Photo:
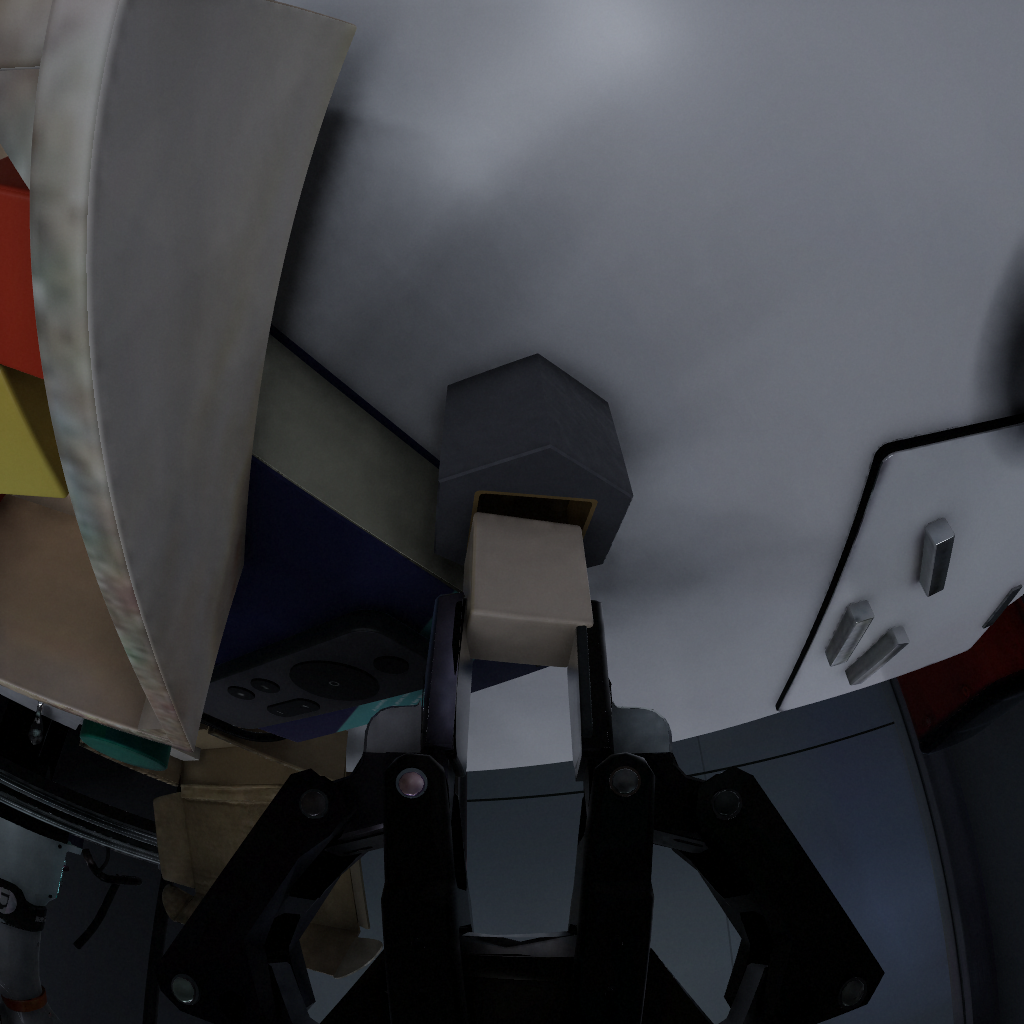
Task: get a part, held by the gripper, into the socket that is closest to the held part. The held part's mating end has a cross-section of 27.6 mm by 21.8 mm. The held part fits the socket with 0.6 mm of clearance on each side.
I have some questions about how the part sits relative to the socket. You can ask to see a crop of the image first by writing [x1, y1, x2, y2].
[410, 450, 660, 700]
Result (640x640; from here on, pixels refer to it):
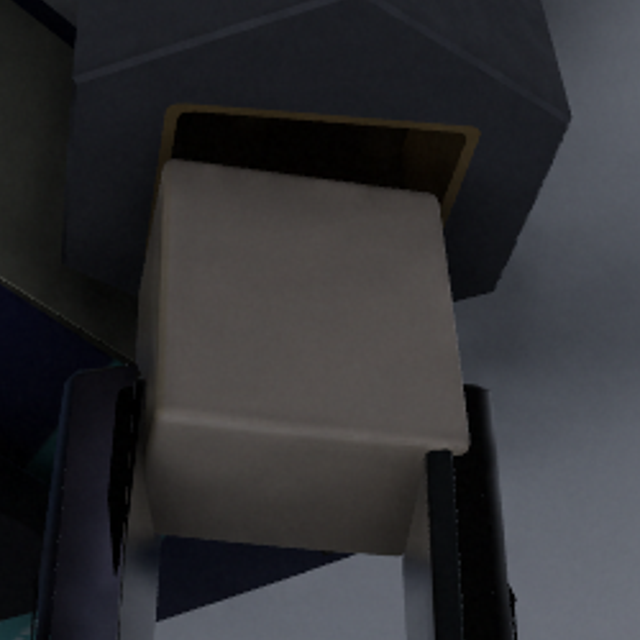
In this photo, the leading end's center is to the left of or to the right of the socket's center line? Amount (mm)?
2.6 mm left
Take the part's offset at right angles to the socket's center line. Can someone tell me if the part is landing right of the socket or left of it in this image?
It's landing left of it.
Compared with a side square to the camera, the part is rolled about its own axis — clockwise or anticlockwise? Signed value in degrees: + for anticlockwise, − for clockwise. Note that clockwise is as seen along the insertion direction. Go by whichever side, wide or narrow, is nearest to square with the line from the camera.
-10.4
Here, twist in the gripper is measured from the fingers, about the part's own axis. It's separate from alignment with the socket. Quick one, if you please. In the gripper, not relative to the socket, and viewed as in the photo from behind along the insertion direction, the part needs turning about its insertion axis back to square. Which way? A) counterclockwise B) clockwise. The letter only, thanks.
A
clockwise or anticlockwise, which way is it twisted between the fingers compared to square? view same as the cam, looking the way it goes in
clockwise
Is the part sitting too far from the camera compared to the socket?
Yes
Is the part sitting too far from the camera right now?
Yes
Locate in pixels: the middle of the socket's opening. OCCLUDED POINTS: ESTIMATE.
[305, 198]
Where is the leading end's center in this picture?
[283, 242]
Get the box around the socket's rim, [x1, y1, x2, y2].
[155, 110, 468, 274]
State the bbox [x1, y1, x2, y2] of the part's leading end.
[139, 152, 440, 320]
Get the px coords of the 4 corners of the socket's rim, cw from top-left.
[177, 110], [468, 133], [415, 274], [155, 258]
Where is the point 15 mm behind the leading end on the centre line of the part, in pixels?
[281, 365]
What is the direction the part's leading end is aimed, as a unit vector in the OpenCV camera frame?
[0.02, -0.73, 0.68]
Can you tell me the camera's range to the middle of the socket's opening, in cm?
13.9 cm
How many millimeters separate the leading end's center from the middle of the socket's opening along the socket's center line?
4.3 mm
